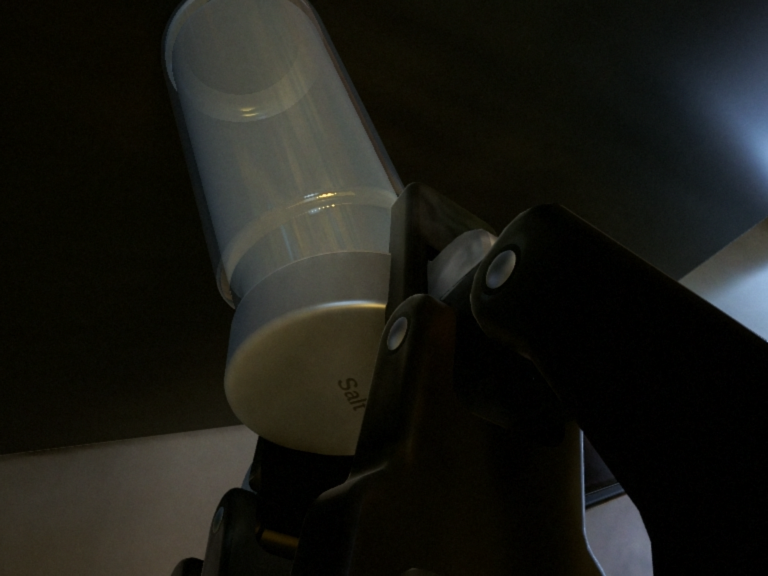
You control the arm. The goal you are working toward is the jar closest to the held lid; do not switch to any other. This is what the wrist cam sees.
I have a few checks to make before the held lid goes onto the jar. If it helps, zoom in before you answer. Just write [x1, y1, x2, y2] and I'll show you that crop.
[100, 60, 500, 460]
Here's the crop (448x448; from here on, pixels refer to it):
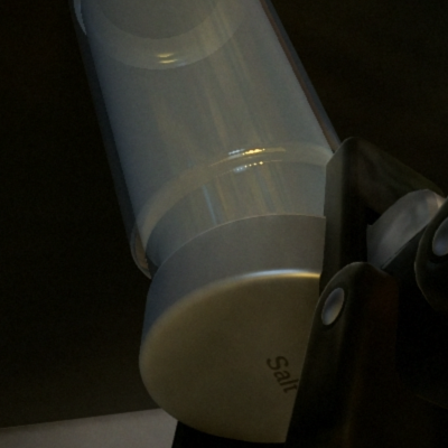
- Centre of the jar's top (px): (253,234)
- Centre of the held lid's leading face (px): (280,309)
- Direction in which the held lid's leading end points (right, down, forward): [-0.09, -0.70, 0.71]
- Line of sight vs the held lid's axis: 49.1°
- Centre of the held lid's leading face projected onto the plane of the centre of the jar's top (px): (252,234)
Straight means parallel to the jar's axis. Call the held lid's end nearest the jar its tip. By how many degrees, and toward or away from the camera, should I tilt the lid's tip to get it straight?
16.7 degrees, toward the camera.
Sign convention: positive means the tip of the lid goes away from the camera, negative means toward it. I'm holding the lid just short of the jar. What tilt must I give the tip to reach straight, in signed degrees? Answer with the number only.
-16.7
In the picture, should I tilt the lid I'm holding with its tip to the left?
Yes
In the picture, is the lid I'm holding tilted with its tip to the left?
No
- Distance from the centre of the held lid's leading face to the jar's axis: 0 mm
